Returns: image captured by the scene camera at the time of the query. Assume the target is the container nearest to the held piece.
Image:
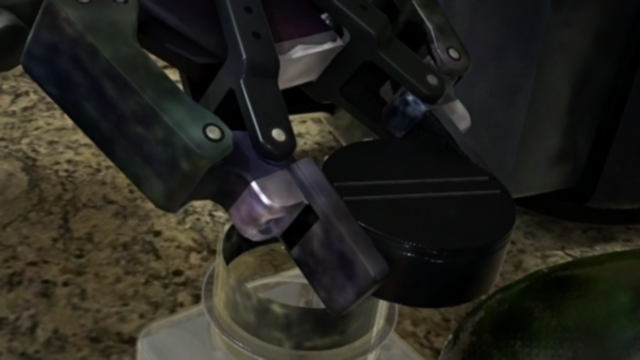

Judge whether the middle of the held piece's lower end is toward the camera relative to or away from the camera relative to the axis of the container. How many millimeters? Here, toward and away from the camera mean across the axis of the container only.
Away, 7 mm
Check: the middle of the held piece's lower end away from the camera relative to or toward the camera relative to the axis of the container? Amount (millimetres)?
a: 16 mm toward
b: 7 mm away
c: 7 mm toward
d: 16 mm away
b
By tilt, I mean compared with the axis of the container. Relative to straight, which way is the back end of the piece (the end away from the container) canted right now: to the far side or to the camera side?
Far side
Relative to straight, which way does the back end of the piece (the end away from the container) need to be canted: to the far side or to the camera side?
Camera side
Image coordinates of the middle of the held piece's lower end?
(403, 246)
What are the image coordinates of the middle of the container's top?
(307, 250)
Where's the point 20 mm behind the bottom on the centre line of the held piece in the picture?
(419, 187)
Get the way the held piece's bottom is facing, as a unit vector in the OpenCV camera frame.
[-0.17, 0.84, 0.51]
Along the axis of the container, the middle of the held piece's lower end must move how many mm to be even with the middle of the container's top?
3 mm
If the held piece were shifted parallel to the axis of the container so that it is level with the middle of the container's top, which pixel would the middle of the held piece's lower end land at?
(401, 253)
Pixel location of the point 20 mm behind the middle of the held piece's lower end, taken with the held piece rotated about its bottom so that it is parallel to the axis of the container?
(416, 188)
